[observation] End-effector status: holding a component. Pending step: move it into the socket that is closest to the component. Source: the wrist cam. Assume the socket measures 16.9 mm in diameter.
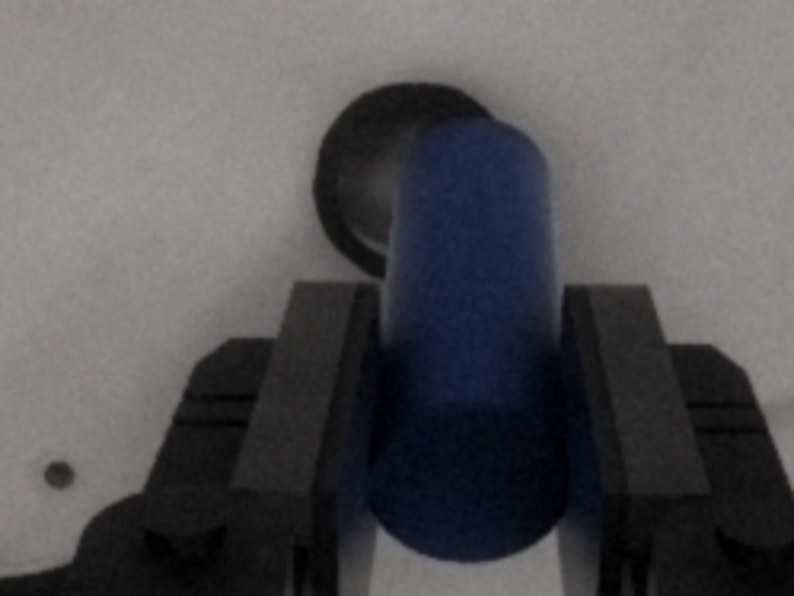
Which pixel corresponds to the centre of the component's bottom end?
[473, 185]

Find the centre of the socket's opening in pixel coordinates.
[417, 185]

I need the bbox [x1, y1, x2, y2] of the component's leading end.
[396, 114, 551, 252]

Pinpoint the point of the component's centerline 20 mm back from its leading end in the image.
[471, 284]

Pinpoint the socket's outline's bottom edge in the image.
[416, 264]

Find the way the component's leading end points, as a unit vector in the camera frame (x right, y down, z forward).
[0.09, -0.54, 0.84]

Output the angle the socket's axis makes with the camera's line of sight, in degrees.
13

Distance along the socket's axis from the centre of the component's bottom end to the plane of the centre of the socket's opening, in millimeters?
Hard to tell from nearly end-on: probably 0 to 10 mm. A side view would help.

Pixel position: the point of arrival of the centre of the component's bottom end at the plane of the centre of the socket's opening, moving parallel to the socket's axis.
[467, 178]

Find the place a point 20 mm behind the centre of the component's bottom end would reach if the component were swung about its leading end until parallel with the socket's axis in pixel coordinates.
[511, 224]

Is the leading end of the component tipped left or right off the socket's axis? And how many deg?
10° right

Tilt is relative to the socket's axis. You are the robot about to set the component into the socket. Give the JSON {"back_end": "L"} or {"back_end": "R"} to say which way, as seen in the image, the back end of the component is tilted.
{"back_end": "L"}

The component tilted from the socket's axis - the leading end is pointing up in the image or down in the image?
Up

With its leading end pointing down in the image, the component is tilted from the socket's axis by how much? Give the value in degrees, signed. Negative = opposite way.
-17

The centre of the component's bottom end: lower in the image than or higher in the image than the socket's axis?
Higher
